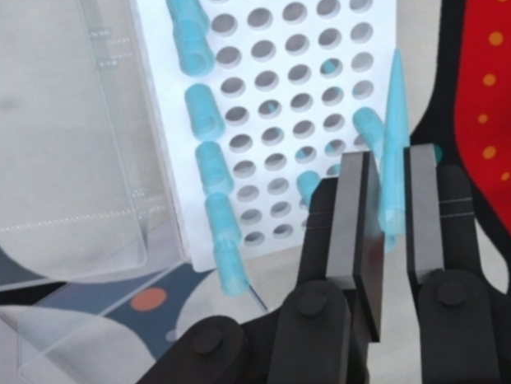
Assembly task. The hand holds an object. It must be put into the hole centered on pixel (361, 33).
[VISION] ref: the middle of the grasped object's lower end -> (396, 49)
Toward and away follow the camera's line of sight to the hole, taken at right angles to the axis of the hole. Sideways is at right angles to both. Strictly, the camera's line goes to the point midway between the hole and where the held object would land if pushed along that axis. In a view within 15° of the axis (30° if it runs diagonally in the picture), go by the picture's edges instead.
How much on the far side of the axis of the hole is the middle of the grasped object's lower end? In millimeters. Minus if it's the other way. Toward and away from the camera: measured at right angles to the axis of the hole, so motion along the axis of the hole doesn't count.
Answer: 6.9

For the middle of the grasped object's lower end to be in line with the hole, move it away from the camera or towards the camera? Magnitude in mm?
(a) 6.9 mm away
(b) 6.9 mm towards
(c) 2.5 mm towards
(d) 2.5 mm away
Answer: b

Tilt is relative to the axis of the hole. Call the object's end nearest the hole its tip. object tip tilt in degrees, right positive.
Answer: 22
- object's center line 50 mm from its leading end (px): (396, 158)
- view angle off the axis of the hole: 33°

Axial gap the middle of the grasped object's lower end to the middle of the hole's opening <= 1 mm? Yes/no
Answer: no
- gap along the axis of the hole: 9.2 mm
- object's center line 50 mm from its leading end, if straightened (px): (475, 135)
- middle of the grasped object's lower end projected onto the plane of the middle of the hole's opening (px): (385, 37)
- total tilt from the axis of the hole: 24°
